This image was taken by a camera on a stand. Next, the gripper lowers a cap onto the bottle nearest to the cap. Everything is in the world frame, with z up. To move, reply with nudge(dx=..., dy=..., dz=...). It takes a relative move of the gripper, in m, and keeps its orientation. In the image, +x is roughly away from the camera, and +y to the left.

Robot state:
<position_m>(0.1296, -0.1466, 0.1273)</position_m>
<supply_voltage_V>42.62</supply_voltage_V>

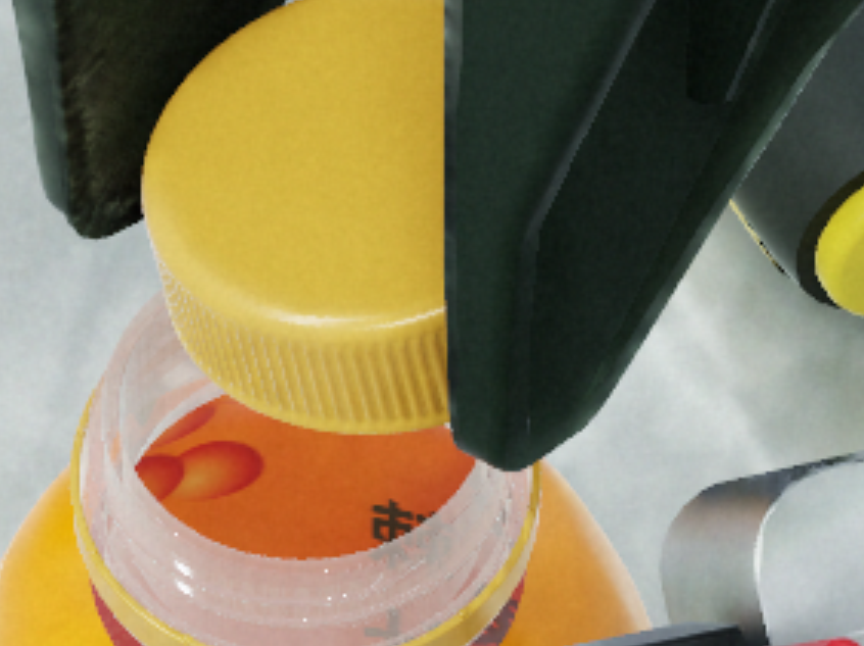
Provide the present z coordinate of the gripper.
0.1273 m
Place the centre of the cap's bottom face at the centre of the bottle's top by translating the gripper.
nudge(dx=-0.0062, dy=0.0089, dz=-0.0128)
